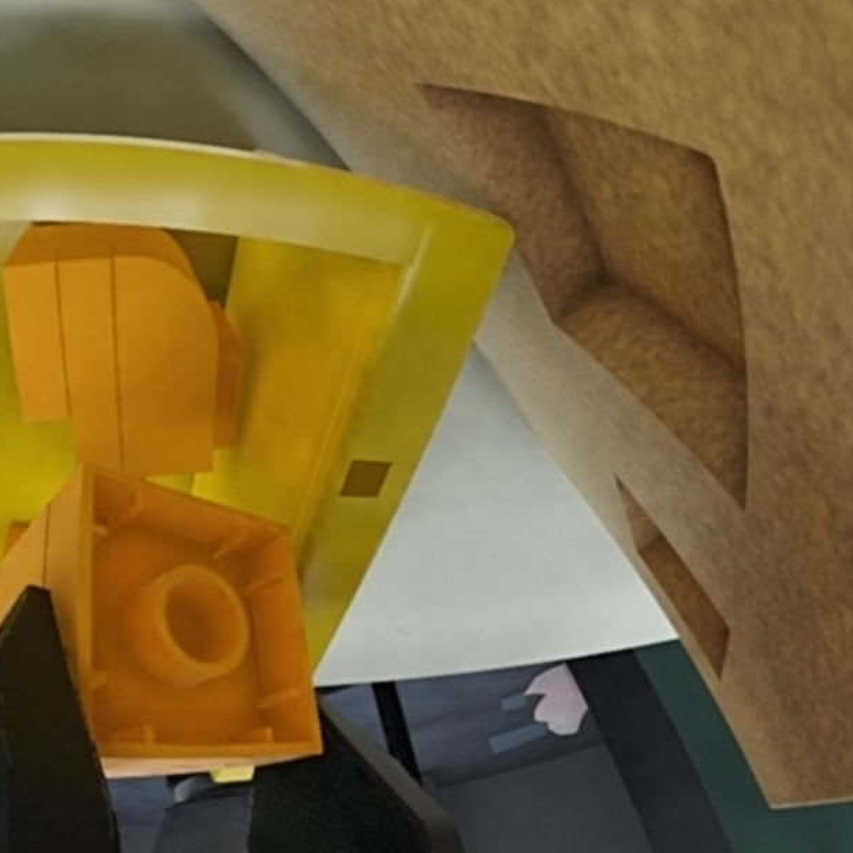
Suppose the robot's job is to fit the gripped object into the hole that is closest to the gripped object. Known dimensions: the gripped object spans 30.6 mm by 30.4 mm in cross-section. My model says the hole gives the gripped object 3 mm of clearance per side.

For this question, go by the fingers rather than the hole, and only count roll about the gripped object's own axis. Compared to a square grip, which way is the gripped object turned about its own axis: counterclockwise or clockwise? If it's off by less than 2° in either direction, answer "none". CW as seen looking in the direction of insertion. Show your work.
Across its leading end, its midline runs from (198, 495) to (221, 757)
Square in the fingers, that would run from (214, 501) to (201, 756)
So it's rolled about 9° clockwise
Answer: Clockwise
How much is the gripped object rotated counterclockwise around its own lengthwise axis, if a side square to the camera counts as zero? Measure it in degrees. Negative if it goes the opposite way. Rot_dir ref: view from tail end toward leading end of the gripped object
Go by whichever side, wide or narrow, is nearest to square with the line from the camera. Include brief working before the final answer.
Across its leading end, its midline runs from (198, 495) to (221, 757)
Square to the camera, that would run from (146, 492) to (273, 738)
So it's rolled about 29° counterclockwise
Answer: 29
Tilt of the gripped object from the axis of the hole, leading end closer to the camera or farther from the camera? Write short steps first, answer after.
Leading end at (208, 616)
30 mm back along its center line: (86, 676)
If it were straight, that would be at (57, 718)
The difference has a component of 42.6 px farther from the camera
At about 5.03 px/mm, that's 42.6 / 5.03 = 8.5 mm
Its tail end leans asin(8.5 / 30) = 16° that way, so its leading end points closer to the camera
Answer: Closer
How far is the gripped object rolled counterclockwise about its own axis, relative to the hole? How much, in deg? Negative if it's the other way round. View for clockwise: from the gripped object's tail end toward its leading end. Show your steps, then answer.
Across its leading end, its midline runs from (198, 495) to (221, 757)
Matched to the hole, that would run from (214, 501) to (201, 756)
So it's rolled about 9° clockwise
Answer: -9
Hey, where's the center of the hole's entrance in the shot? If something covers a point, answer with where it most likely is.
(598, 276)
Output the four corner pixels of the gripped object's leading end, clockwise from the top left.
(83, 457), (289, 525), (323, 753), (80, 757)
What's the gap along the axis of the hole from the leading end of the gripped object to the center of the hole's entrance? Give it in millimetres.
51.0 mm
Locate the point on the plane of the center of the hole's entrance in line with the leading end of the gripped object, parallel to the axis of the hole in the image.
(620, 311)
